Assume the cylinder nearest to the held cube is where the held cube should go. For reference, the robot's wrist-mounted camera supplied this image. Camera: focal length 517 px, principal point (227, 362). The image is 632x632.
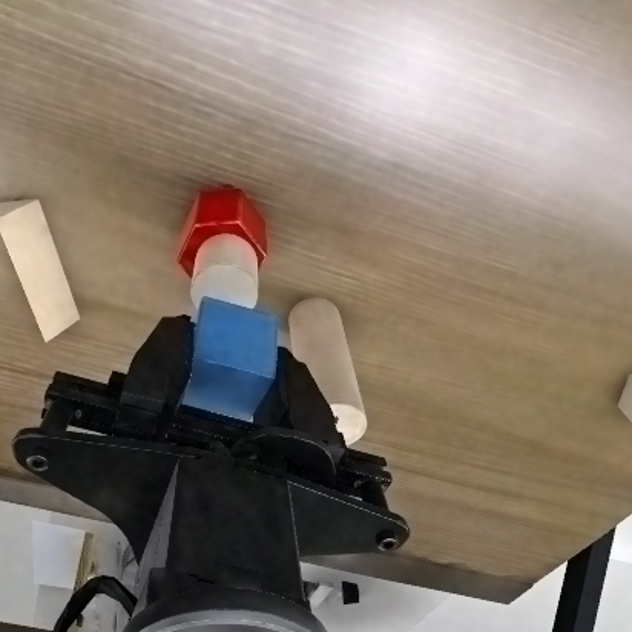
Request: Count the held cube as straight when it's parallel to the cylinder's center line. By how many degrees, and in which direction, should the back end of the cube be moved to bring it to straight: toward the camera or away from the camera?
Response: 13.0°, toward the camera
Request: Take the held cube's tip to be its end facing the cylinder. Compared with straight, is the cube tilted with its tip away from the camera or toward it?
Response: It's tilted with its tip toward the camera.
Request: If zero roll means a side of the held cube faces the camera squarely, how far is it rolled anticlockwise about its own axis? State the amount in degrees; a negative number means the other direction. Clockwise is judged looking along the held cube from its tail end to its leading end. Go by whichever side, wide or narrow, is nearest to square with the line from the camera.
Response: -10.4
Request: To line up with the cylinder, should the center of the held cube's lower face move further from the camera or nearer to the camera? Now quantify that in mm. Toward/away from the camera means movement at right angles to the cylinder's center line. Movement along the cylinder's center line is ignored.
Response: Further, 5.0 mm
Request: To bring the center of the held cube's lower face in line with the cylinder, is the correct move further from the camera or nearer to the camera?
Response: Further
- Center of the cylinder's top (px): (224, 294)
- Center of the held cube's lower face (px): (230, 329)
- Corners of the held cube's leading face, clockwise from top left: (202, 293), (280, 315), (255, 360), (185, 341)
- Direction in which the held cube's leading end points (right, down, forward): [0.11, -0.78, 0.62]
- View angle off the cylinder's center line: 31.2°
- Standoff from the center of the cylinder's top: 32.9 mm
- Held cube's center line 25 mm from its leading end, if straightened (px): (228, 372)
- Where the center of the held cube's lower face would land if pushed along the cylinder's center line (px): (233, 284)
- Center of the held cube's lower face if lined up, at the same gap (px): (220, 339)
